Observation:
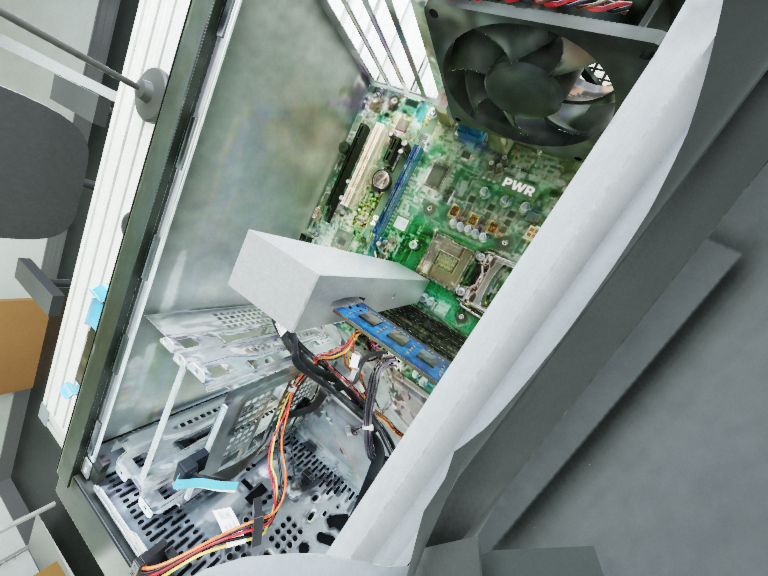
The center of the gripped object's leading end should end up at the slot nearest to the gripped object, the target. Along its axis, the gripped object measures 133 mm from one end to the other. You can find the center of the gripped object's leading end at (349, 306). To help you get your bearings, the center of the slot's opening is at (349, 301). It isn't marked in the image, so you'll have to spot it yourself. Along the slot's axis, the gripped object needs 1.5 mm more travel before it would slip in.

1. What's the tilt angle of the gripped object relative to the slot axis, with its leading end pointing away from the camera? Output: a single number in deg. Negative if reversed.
-3

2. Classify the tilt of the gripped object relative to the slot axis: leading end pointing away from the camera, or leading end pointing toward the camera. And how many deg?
toward, 3°
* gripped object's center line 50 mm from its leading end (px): (442, 370)
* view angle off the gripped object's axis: 70°
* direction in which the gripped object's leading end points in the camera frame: [-0.81, -0.52, 0.27]
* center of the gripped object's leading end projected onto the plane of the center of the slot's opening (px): (347, 305)
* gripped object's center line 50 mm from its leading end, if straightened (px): (443, 369)
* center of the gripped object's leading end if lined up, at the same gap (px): (352, 303)
